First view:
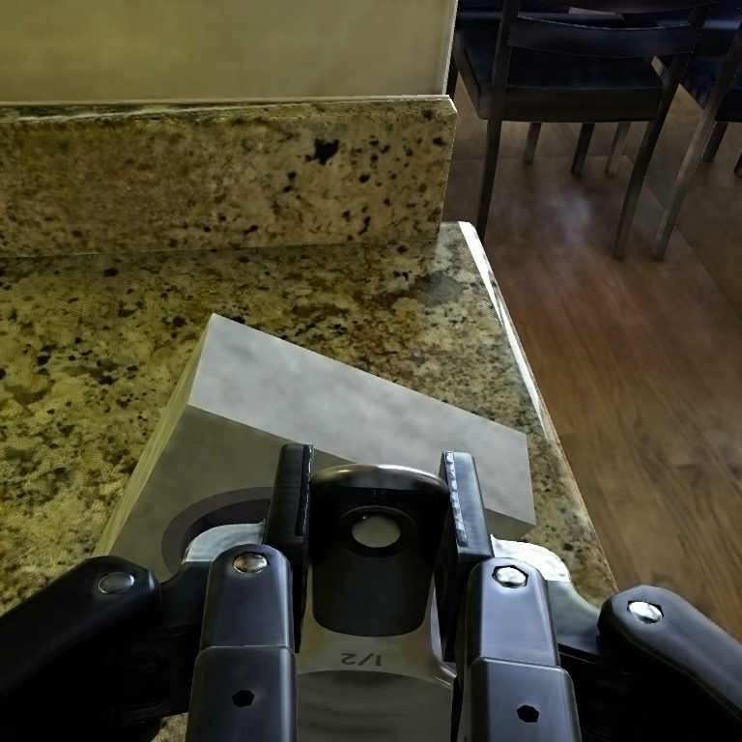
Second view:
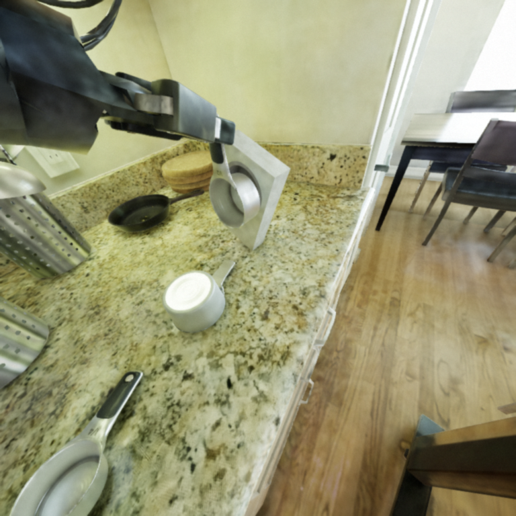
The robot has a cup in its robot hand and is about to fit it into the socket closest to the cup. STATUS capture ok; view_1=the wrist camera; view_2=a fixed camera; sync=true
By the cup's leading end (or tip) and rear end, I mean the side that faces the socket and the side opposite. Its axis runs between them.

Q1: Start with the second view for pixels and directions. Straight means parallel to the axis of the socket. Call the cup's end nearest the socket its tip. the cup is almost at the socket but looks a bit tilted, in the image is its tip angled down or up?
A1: its tip is angled down.
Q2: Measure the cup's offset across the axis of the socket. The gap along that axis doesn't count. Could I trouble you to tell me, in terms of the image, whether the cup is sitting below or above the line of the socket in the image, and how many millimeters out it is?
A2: Below, 10.4 mm
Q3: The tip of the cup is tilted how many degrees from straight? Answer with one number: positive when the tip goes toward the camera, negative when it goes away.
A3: -3°
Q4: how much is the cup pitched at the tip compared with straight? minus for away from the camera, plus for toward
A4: -3°
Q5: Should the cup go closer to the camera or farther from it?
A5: Farther
